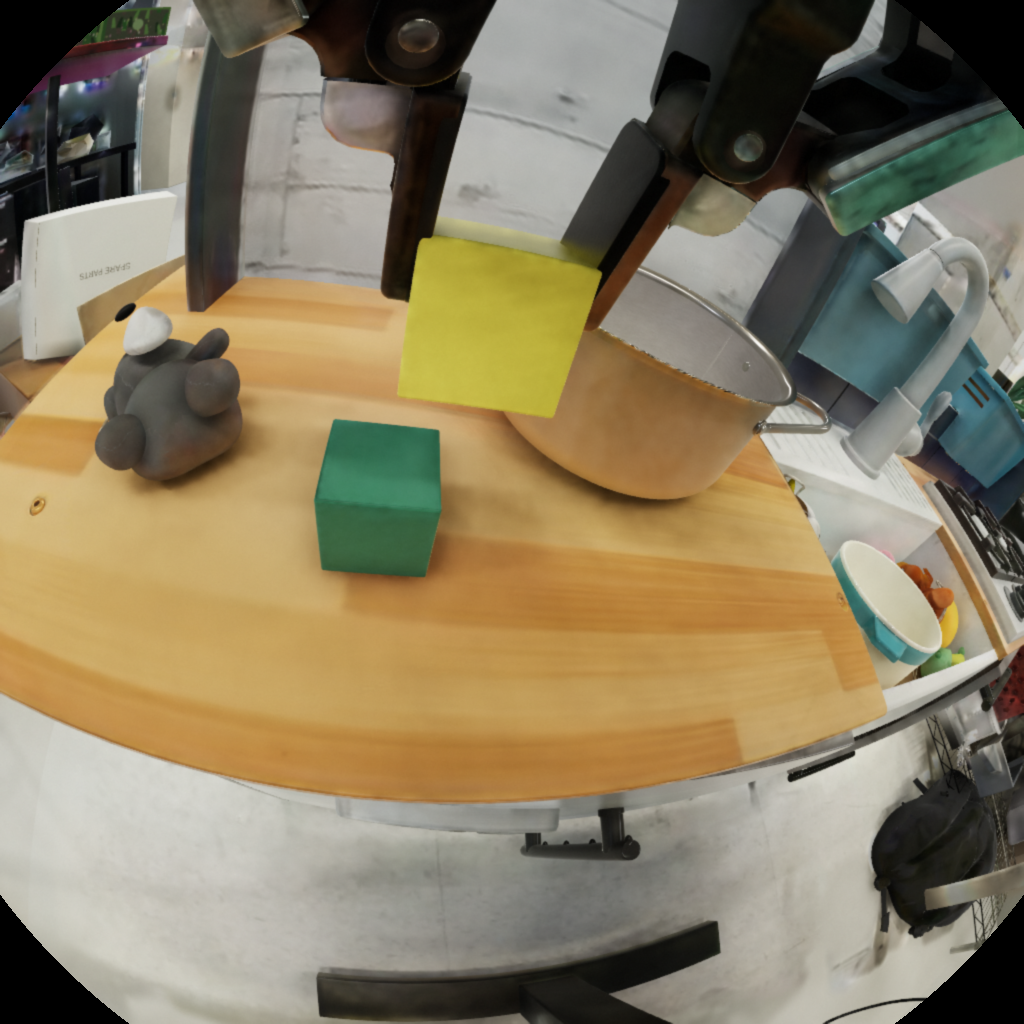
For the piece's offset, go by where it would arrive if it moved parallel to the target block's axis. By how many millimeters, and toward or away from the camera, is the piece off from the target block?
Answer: 0.9 mm away from the camera.
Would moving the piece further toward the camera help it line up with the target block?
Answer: Yes
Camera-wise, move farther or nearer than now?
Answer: Nearer
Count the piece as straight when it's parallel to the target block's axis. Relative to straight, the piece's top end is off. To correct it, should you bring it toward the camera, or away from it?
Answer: toward
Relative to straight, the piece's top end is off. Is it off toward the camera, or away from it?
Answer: away
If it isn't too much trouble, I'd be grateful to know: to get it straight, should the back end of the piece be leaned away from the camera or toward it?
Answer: Toward
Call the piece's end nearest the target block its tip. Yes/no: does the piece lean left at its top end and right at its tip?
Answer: yes
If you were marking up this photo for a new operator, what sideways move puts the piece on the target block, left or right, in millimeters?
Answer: Left, 16.6 mm
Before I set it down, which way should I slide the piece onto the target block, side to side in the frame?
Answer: Left
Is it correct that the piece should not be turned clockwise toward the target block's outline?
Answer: Yes
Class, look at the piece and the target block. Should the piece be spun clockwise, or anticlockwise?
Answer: anticlockwise
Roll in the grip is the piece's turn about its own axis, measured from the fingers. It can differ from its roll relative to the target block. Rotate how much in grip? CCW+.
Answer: +2°
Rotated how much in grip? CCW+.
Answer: -2°
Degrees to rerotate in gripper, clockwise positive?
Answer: -2°
